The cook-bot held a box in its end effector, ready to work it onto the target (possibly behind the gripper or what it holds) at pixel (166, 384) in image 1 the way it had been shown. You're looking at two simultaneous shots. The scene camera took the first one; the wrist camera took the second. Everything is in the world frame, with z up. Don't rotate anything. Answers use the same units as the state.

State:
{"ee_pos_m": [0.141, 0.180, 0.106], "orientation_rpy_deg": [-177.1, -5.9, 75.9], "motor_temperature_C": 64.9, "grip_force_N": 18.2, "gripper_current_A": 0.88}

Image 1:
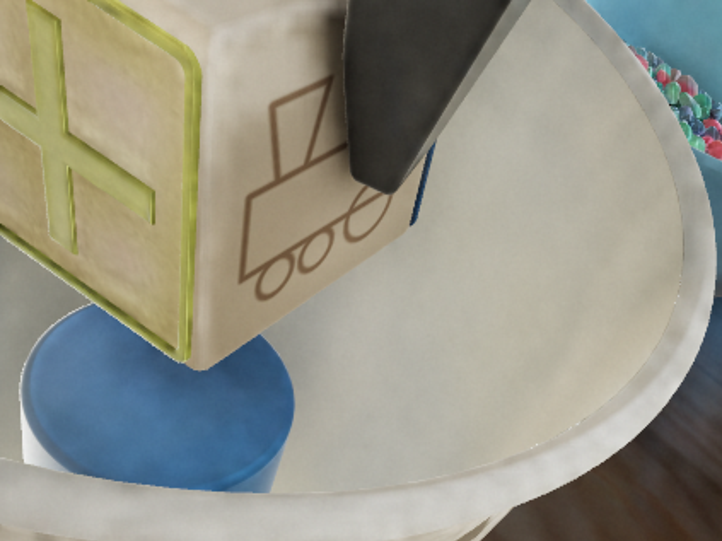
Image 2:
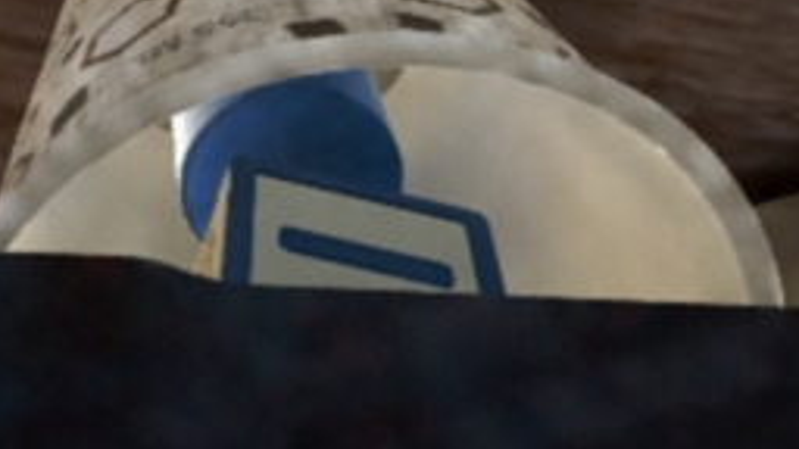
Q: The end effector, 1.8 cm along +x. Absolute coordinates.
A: [0.159, 0.180, 0.106]
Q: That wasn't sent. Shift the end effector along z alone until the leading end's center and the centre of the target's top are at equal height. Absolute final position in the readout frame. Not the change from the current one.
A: [0.141, 0.180, 0.081]
